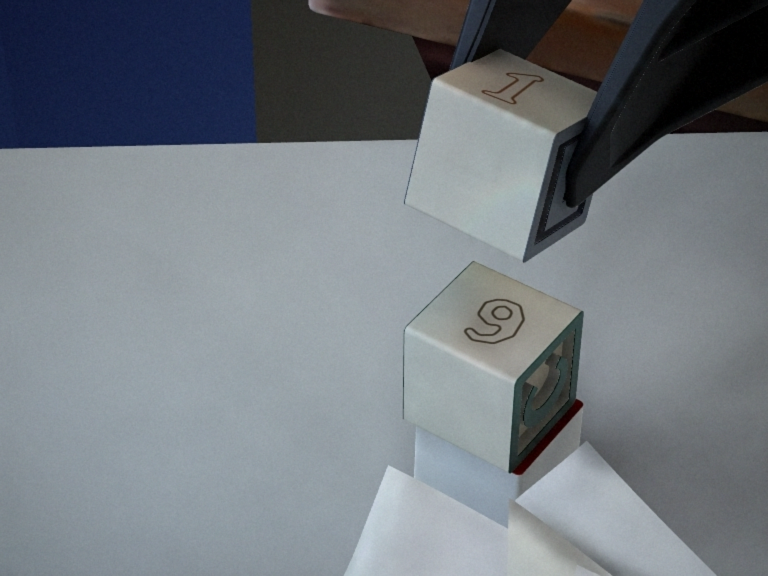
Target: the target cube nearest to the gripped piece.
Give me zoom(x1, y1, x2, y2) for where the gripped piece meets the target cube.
zoom(308, 0, 768, 460)
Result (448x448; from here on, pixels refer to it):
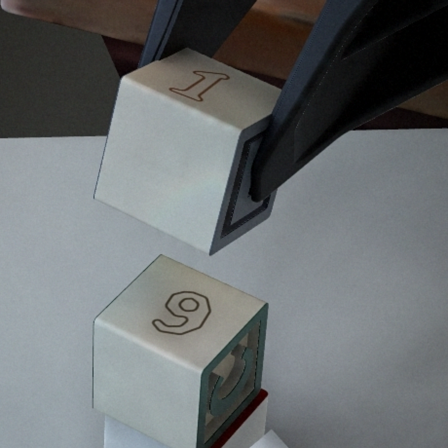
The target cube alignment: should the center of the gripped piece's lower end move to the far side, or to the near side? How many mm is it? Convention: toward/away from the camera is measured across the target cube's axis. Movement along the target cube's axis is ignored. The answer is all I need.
1 mm to the near side
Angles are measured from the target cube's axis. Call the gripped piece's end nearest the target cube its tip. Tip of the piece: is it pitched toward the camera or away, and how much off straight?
Toward, 13°
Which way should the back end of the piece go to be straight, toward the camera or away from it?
Toward the camera, by 13°.
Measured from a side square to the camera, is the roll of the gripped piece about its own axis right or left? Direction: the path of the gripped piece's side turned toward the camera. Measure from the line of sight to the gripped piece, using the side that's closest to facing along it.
Left
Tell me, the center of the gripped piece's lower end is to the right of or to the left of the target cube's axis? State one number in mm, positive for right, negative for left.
-1
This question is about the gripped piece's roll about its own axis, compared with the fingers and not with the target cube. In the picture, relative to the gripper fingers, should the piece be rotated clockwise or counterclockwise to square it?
It should be rotated clockwise.
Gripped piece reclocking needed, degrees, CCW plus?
-2°
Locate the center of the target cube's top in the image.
[181, 310]
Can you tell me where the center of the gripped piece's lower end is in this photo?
[182, 209]
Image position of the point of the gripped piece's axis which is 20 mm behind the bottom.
[204, 130]
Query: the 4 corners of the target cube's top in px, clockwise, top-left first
[91, 319], [162, 251], [270, 301], [202, 372]
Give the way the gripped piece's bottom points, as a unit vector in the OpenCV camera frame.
[-0.21, 0.85, 0.48]
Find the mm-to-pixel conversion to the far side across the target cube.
2.9
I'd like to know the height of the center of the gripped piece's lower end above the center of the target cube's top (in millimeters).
30
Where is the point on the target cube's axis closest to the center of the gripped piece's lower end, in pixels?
[187, 212]
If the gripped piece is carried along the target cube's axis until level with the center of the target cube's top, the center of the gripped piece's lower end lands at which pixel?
[176, 307]
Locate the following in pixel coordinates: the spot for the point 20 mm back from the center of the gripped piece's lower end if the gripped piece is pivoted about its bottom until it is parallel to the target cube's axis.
[186, 138]
